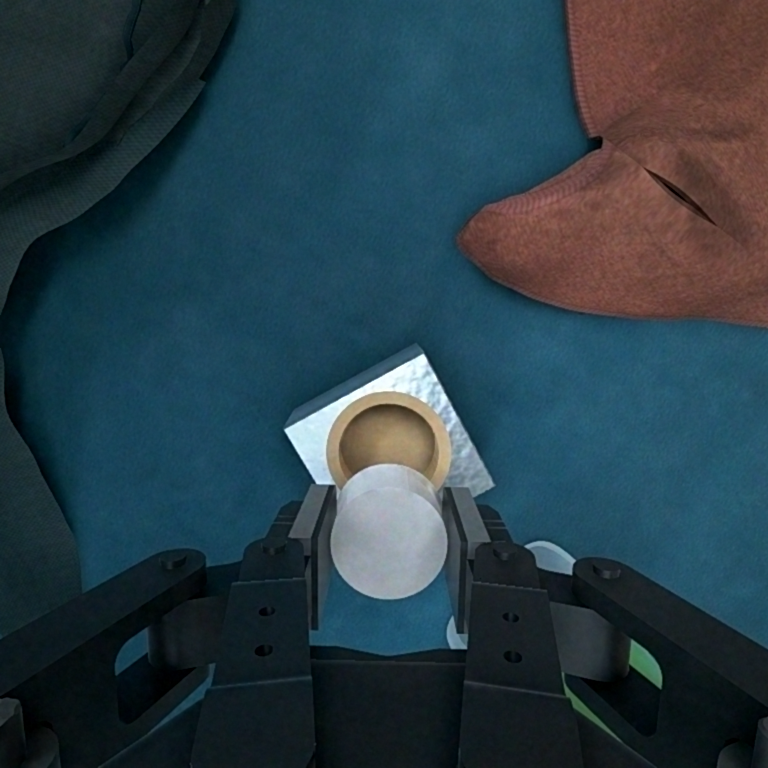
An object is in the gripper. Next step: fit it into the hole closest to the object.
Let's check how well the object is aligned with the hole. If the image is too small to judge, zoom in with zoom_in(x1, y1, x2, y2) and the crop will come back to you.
zoom_in(210, 350, 510, 650)
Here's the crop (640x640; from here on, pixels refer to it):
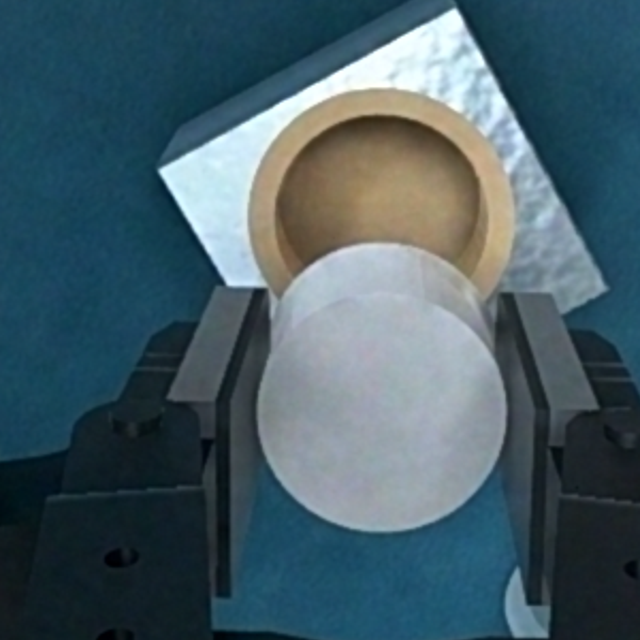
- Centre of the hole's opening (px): x=381, y=220
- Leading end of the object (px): x=383, y=360
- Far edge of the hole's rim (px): x=392, y=323
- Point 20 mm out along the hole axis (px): x=387, y=264
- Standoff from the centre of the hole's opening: 23.6 mm
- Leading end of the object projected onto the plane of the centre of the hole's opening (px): x=377, y=297
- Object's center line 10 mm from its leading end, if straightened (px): x=386, y=392

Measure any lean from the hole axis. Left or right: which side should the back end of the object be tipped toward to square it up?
Right

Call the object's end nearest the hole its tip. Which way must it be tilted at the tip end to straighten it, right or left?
left

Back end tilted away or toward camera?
toward

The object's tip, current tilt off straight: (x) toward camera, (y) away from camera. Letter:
y

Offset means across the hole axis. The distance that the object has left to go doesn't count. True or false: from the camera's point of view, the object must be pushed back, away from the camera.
False
